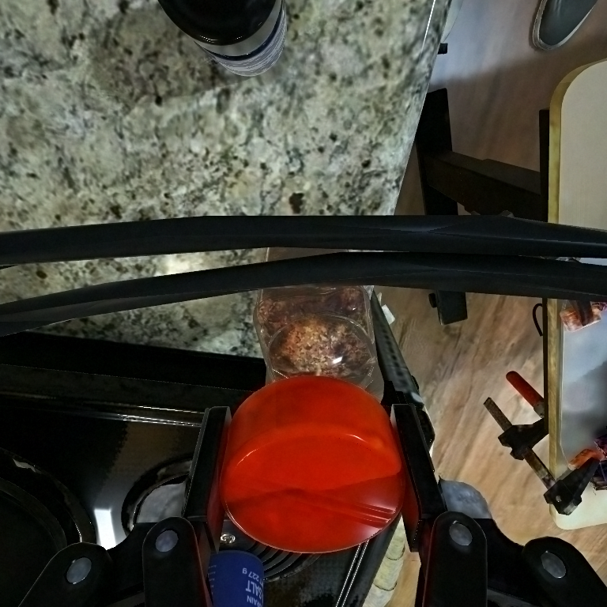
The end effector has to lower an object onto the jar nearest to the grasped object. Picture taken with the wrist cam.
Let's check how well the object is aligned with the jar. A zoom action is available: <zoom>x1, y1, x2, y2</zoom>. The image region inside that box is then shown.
<zoom>160, 210, 480, 530</zoom>
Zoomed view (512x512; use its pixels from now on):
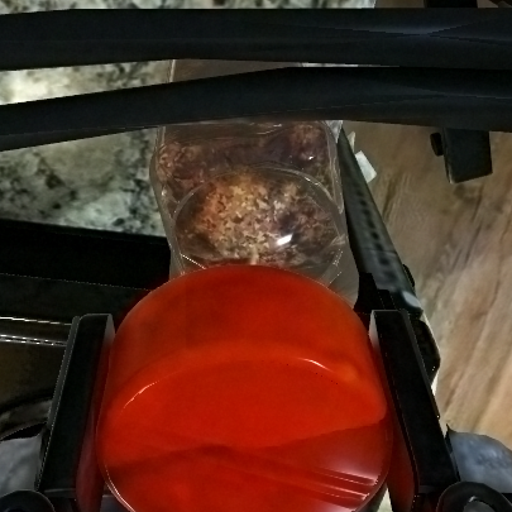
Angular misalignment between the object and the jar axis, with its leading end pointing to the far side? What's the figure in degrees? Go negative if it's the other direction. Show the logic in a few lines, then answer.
Leading end at (241, 369)
20 mm back along its center line: (244, 452)
If it were straight, that would be at (246, 452)
The difference has a component of 0.7 px to the near side
At about 3.53 px/mm, that's 0.7 / 3.53 = 0.2 mm
Its rear end leans asin(0.2 / 20) = 1° that way, so its leading end points to the far side
Answer: 1
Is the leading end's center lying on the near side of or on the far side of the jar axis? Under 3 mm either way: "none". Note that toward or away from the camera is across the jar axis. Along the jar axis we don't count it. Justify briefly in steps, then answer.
Leading end at (241, 369), jar at (263, 291)
Gap along the axis ≈ 31.0 mm
Pushed straight on, it lands at (237, 276)
Its miss has a component of 17.1 px to the near side
Scale that way ≈ 2.99 px/mm
Offset = 17.1 / 2.99 = 5.7 mm
Answer: near side
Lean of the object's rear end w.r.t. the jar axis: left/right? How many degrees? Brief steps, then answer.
Leading end at (241, 369)
20 mm back along its center line: (244, 452)
If it were straight, that would be at (246, 452)
The difference has a component of 1.8 px left
At about 5.35 px/mm, that's 1.8 / 5.35 = 0.3 mm
Its rear end leans asin(0.3 / 20) = 1° that way, so its leading end points right
Answer: left, 1°
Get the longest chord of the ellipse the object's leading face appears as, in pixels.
263 px
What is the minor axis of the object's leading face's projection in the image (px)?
193 px
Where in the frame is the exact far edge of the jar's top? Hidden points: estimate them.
(268, 362)
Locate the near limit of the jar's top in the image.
(257, 210)
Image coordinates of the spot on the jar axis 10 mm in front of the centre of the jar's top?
(266, 318)
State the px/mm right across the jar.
3.8
